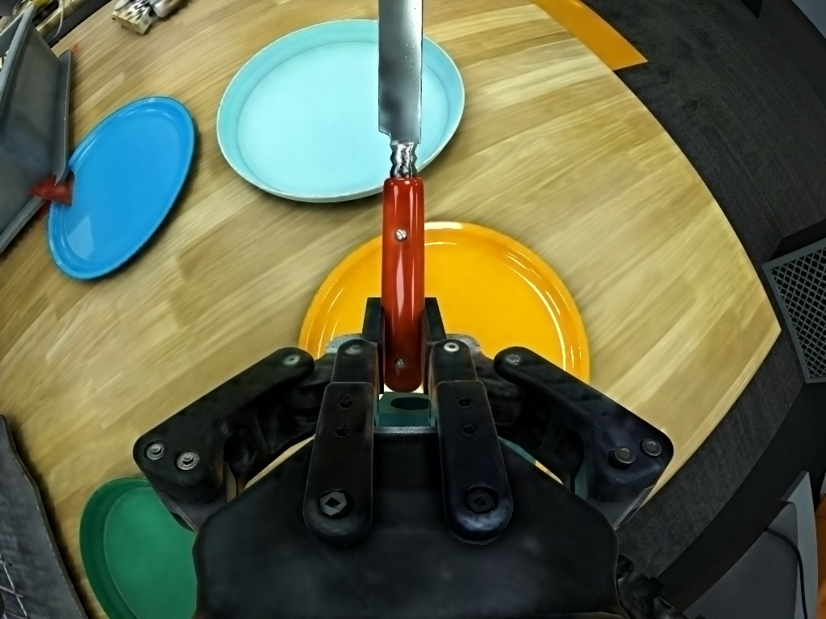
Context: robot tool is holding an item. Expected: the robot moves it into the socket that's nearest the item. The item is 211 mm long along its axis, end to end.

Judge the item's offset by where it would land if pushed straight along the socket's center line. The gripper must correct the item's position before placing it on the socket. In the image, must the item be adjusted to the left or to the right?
To the right
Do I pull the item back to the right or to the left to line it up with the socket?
right
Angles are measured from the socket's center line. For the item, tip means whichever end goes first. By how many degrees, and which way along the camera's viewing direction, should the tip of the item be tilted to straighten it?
13° toward the camera
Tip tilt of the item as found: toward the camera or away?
As found, the tip is tilted 13° away from the camera.
